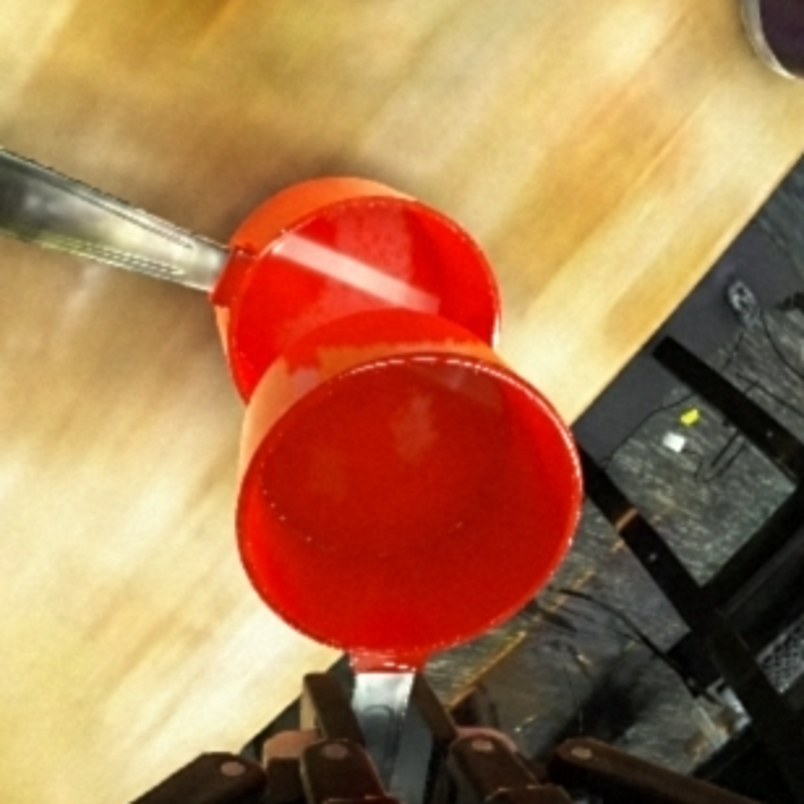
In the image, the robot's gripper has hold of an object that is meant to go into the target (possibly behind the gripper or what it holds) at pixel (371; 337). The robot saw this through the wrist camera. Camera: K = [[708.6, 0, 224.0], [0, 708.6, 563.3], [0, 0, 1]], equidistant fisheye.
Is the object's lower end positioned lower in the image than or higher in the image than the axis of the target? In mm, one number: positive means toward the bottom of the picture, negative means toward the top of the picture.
8

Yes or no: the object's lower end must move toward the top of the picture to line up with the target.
Yes

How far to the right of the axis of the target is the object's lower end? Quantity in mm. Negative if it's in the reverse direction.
-8

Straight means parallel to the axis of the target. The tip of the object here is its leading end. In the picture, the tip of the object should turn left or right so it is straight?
left

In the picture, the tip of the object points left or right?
right

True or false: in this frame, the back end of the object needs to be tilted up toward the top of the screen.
False

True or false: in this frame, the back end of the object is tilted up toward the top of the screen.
True
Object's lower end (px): [383, 443]
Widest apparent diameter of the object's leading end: 277 px
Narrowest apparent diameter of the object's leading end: 246 px
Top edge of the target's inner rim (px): [384, 203]
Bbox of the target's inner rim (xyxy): [235, 206, 493, 454]
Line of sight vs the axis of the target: 29 degrees
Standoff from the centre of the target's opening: 37 mm
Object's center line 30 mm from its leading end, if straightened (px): [433, 529]
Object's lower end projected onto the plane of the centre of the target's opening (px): [337, 368]
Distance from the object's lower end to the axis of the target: 12 mm
